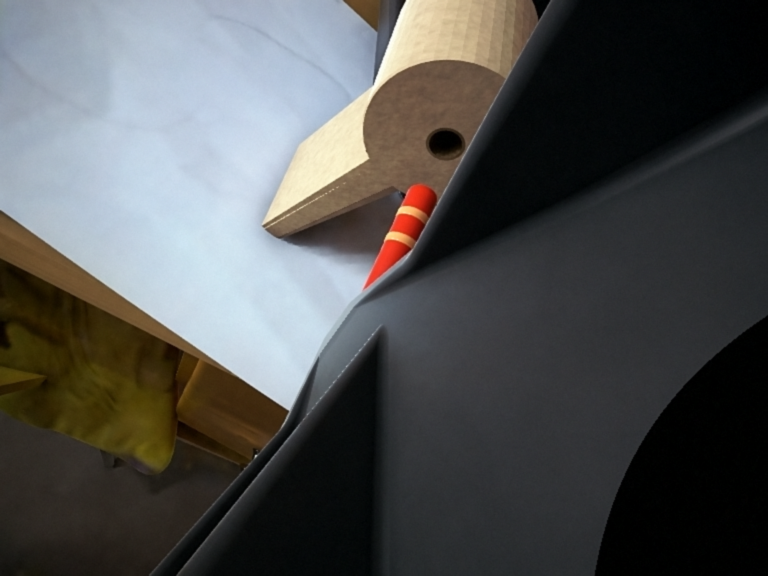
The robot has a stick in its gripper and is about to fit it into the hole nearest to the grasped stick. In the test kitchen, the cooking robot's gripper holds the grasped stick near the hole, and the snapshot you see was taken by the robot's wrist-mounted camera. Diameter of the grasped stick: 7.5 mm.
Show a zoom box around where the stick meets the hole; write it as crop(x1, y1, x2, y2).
crop(280, 50, 570, 340)
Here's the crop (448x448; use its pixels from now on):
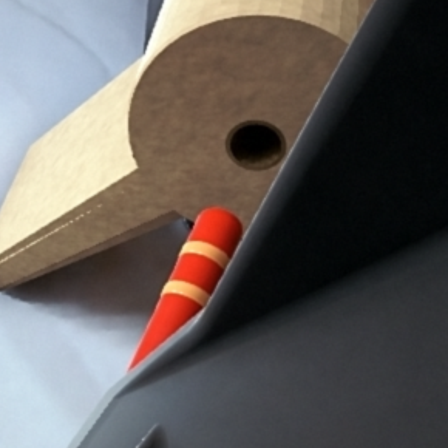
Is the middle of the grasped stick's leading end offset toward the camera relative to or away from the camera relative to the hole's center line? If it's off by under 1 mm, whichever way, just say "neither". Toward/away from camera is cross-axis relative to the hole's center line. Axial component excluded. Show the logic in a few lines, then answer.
Leading end at (223, 218), hole at (255, 146)
Gap along the axis ≈ 22.9 mm
Pushed straight in, it lands at (244, 121)
Its miss has a component of 22.6 px toward the camera
Scale that way ≈ 4.94 px/mm
Offset = 22.6 / 4.94 = 4.6 mm
Answer: toward
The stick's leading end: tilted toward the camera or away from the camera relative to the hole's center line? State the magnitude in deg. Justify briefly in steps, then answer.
If it were straight, the stick would be seen about 45° from end-on
It's seen about 58° from end-on
Its back end leans 58 - 45 = 13° away from the camera, so its leading end points toward the camera
Answer: toward, 13 deg
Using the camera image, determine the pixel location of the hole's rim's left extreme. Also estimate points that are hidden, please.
(230, 142)
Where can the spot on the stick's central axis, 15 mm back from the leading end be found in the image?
(186, 303)
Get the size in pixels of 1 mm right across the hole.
5.8
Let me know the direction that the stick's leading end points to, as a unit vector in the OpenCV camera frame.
[0.39, -0.87, 0.30]
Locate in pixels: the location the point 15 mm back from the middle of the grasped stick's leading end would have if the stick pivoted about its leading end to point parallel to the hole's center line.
(207, 297)
